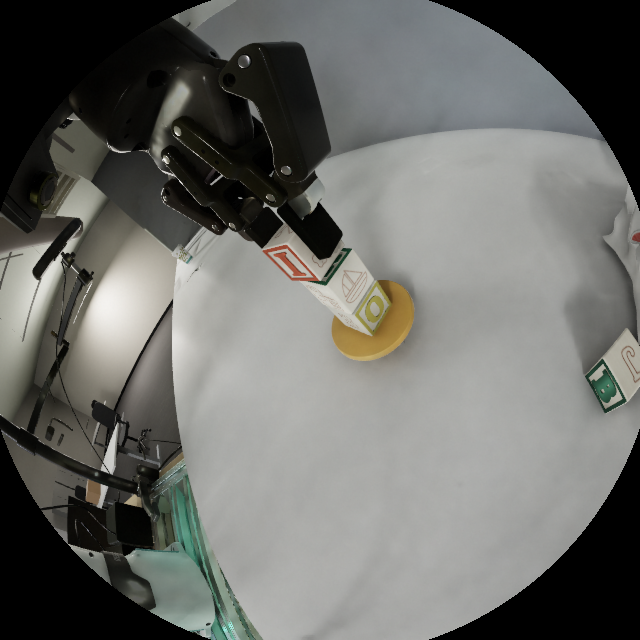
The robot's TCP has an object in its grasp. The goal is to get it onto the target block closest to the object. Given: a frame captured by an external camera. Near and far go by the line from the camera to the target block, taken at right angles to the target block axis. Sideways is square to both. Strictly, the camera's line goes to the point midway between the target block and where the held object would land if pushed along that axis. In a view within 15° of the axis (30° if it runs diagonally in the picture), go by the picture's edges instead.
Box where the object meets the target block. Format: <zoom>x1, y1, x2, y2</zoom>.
<zoom>280, 210, 390, 320</zoom>
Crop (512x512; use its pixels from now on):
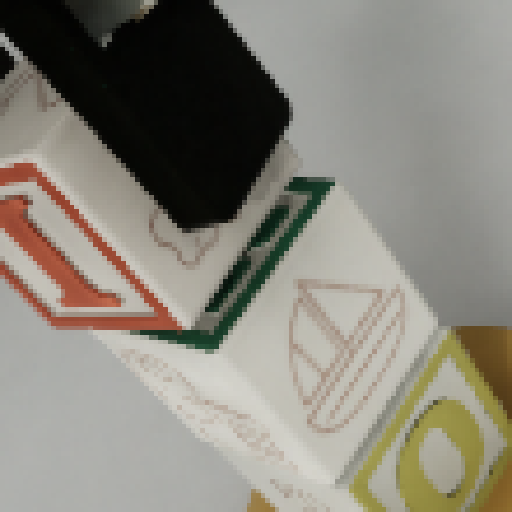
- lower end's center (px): (176, 249)
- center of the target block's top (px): (205, 251)
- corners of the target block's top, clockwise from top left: (198, 167), (343, 174), (213, 357), (79, 324)
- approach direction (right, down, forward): [0.57, 0.51, 0.64]
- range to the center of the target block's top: 14.6 cm
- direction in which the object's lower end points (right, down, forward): [0.58, 0.56, 0.60]
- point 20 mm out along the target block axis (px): (114, 149)
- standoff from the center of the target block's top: 1.3 mm
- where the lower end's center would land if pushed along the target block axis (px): (182, 255)
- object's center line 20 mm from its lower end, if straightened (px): (85, 148)
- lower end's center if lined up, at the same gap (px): (199, 245)
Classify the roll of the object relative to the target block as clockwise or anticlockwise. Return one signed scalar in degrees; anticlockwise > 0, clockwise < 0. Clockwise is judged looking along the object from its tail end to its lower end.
7
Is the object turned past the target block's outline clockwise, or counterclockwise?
counterclockwise
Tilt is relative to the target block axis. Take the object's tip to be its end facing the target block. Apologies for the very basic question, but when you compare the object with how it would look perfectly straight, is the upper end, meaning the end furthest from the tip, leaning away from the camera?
Yes
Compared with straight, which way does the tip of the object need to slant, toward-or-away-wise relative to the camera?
Away from the camera
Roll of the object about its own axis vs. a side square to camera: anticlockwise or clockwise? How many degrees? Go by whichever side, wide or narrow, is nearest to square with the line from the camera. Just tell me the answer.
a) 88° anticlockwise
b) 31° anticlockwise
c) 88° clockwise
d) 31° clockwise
b
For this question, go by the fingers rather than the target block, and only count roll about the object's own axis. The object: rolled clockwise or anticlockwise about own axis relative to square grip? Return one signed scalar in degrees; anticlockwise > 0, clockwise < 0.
-8
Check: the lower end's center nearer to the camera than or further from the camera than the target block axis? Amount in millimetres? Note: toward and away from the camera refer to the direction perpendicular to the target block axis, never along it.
3.2 mm further
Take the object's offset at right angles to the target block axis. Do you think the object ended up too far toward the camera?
No
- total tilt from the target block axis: 4°
